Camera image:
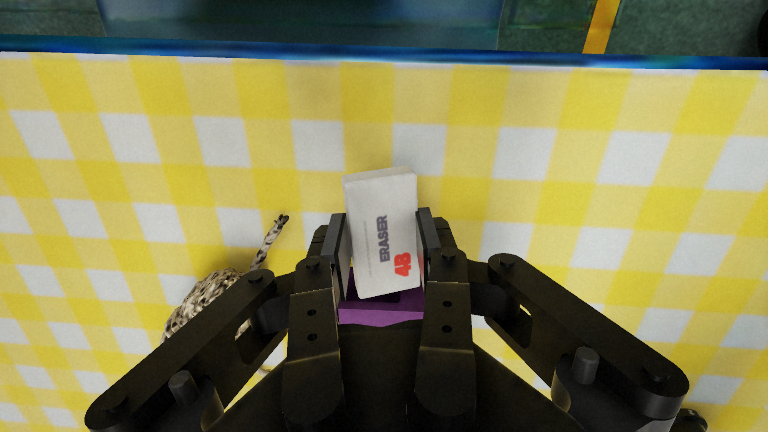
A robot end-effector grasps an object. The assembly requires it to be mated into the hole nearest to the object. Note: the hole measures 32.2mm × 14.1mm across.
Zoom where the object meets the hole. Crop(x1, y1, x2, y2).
crop(250, 130, 450, 330)
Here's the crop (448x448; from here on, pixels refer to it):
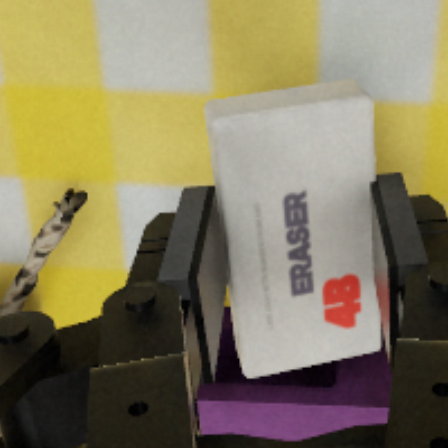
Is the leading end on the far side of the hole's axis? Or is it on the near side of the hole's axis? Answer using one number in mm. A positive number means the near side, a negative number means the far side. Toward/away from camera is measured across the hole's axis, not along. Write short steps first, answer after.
Leading end at (308, 350), hole at (266, 356)
Gap along the axis ≈ 5.5 mm
Pushed straight in, it lands at (309, 362)
Its miss has a component of 11.8 px to the near side
Scale that way ≈ 3.9 px/mm
Offset = 11.8 / 3.9 = 3.0 mm
Answer: 3.0
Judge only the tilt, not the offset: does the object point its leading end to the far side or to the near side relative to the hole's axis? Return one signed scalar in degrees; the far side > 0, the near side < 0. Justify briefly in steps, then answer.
Leading end at (308, 350)
50 mm back along its center line: (290, 142)
If it were straight, that would be at (295, 203)
The difference has a component of 75.4 px to the far side
At about 3.98 px/mm, that's 75.4 / 3.98 = 18.9 mm
Its back end leans asin(18.9 / 50) = 22° that way, so its leading end points to the near side
Answer: -22
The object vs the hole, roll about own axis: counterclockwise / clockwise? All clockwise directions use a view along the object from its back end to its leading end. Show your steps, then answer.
Across its leading end, its midline runs from (240, 364) to (374, 336)
Matched to the hole, that would run from (240, 350) to (378, 350)
So it's rolled about 19° counterclockwise
Answer: Counterclockwise
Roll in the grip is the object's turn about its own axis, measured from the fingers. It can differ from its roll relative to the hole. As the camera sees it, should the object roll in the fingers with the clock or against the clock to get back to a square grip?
with the clock
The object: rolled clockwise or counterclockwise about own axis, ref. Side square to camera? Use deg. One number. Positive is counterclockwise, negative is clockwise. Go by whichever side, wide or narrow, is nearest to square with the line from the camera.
11
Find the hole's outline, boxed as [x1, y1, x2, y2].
[192, 327, 338, 387]
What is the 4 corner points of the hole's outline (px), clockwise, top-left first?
(201, 327), (338, 332), (336, 387), (192, 382)
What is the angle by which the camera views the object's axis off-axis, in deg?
53°
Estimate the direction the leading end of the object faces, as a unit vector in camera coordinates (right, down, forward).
[0.07, 0.89, 0.44]
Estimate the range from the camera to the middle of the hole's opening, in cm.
19.0 cm
